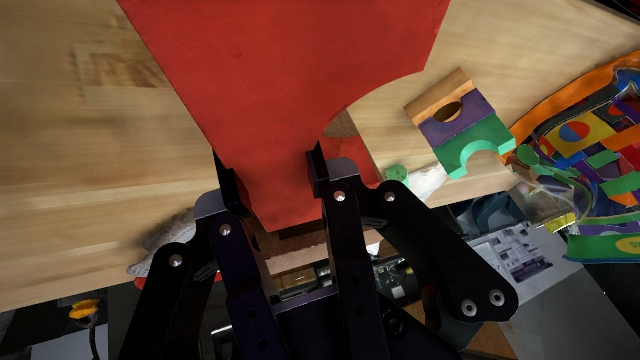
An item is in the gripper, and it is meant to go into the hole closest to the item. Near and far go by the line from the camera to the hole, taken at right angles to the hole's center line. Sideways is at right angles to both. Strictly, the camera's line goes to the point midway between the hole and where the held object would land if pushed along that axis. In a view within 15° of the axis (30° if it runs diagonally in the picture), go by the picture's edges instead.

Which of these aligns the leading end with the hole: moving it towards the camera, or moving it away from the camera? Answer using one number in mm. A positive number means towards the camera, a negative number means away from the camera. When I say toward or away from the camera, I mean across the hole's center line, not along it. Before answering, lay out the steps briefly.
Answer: Leading end at (313, 195), hole at (321, 204)
Gap along the axis ≈ 13.1 mm
Pushed straight in, it lands at (309, 203)
Its miss has a component of 4.9 px towards the camera
Scale that way ≈ 1.15 px/mm
Offset = 4.9 / 1.15 = 4.3 mm
Answer: -4.3

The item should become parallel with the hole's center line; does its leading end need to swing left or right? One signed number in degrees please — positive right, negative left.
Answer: -12

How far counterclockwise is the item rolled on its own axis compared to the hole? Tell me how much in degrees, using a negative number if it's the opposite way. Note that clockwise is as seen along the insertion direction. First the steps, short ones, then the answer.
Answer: Across its leading end, its midline runs from (262, 208) to (362, 182)
Matched to the hole, that would run from (263, 212) to (361, 179)
So it's rolled about 4° clockwise
Answer: -4

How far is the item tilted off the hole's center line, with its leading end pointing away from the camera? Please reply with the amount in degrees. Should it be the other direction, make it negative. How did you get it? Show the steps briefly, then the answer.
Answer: Leading end at (313, 195)
50 mm back along its center line: (310, 157)
If it were straight, that would be at (334, 152)
The difference has a component of 13.4 px towards the camera
At about 1.38 px/mm, that's 13.4 / 1.38 = 9.7 mm
Its rear end leans asin(9.7 / 50) = 11° that way, so its leading end points away from the camera
Answer: 11

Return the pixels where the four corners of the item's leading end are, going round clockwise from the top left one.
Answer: (258, 186), (354, 162), (371, 205), (267, 233)

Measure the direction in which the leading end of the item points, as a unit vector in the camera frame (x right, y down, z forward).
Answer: [0.02, 0.46, 0.89]

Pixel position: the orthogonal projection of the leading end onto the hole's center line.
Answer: (326, 196)
